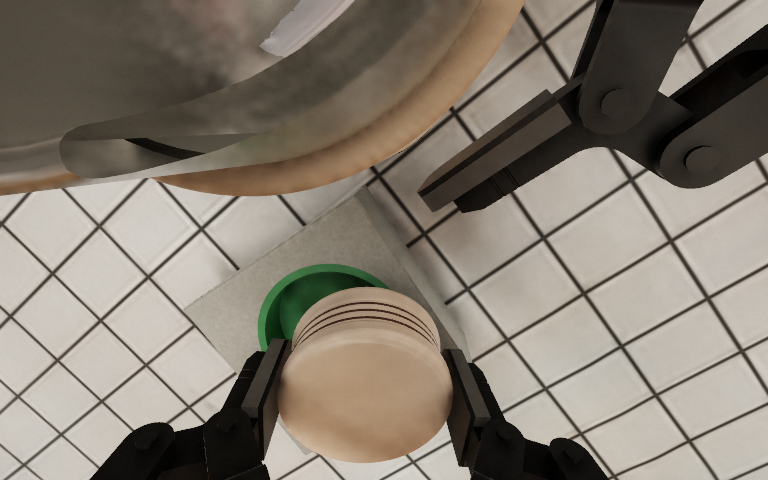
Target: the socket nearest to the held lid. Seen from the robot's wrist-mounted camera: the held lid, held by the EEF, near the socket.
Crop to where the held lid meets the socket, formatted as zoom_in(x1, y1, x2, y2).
zoom_in(190, 160, 510, 480)
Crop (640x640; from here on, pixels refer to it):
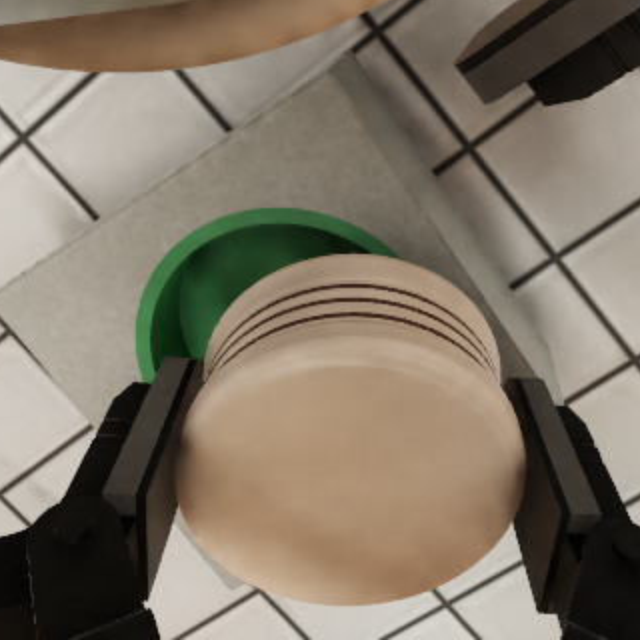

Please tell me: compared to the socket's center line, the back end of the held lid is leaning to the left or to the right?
right

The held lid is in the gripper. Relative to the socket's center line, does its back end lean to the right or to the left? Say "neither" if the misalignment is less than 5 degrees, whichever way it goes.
right
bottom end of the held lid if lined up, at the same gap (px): (280, 376)
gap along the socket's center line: 8 mm
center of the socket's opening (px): (288, 356)
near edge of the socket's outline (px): (326, 230)
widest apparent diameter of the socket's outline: 284 px
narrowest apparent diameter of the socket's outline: 248 px
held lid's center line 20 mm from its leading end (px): (352, 449)
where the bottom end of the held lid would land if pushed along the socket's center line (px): (357, 359)
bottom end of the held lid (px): (353, 379)

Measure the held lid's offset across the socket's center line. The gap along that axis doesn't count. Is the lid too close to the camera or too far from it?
Too close

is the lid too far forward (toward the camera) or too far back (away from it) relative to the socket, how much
too far forward, 5 mm

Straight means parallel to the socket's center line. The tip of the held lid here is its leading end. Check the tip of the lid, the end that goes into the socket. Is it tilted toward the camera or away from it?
Toward the camera
